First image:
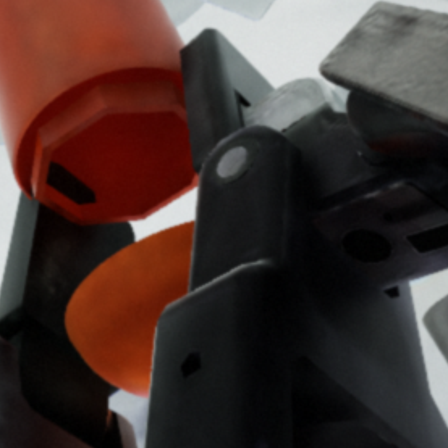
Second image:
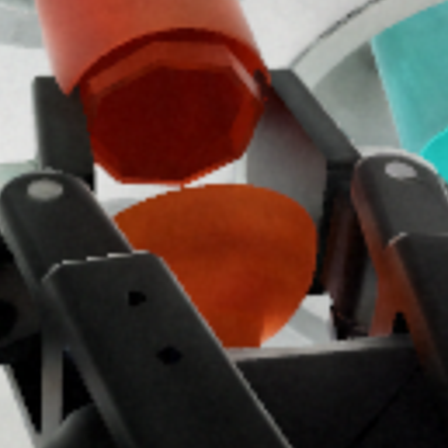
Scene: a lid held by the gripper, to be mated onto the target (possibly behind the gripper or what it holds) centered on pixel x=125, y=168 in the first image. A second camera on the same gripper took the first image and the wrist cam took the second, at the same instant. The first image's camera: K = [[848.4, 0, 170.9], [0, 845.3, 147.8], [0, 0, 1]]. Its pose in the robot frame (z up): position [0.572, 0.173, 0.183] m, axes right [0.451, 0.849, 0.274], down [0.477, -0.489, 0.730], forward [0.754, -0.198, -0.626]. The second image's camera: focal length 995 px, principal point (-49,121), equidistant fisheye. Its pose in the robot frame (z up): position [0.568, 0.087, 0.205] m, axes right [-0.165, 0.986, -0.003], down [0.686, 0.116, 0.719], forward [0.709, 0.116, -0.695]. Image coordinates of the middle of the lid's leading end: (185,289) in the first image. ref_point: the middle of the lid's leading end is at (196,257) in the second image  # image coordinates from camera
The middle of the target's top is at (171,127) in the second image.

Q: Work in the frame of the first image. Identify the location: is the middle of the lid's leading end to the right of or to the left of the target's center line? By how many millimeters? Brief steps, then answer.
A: Leading end at (185,289), target at (125,168)
Gap along the axis ≈ 22.3 mm
Pushed straight on, it lands at (145,173)
Its miss has a component of 17.2 px to the right
Scale that way ≈ 6.33 px/mm
Offset = 17.2 / 6.33 = 2.7 mm
Final answer: right, 2.7 mm

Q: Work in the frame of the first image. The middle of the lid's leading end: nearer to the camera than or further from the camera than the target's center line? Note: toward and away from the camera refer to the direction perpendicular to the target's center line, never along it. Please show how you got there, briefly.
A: The first image: leading end at (185,289), target at (125,168)
The second image: leading end at (196,257), target at (171,127)
Let g be the gap along the axis, d the offset away from the first image's camera, and s the offset to the right in the first image
s ≈ 2.7 mm
In the first image it looks 19.2 mm out along the axis: 0.78 g + 0.62 d - 0.01 s = 19.2
In the second image it looks -0.1 mm across the axis (right is positive): -0.71 d + 0.71 s = -0.1
Solving: g = 22.4 mm, d = 2.8 mm
Final answer: further

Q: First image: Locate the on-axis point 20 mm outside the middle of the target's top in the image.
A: (159,272)

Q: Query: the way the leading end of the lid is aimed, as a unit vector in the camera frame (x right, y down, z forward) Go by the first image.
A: [-0.28, -0.74, 0.61]

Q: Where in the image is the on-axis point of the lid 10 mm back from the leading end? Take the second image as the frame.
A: (206,316)

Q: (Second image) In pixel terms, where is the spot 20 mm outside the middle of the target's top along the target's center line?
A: (191,229)

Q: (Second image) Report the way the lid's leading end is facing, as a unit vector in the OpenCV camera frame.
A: [0.01, -0.73, 0.68]

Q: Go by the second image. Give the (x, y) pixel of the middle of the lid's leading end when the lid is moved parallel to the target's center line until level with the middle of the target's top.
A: (174,144)

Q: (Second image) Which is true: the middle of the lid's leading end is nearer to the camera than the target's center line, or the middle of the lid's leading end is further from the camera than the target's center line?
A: further

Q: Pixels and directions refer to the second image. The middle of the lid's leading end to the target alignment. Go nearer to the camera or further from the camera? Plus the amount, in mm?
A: nearer, 3.9 mm

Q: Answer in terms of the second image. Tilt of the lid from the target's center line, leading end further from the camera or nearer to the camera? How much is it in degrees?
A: nearer, 1°
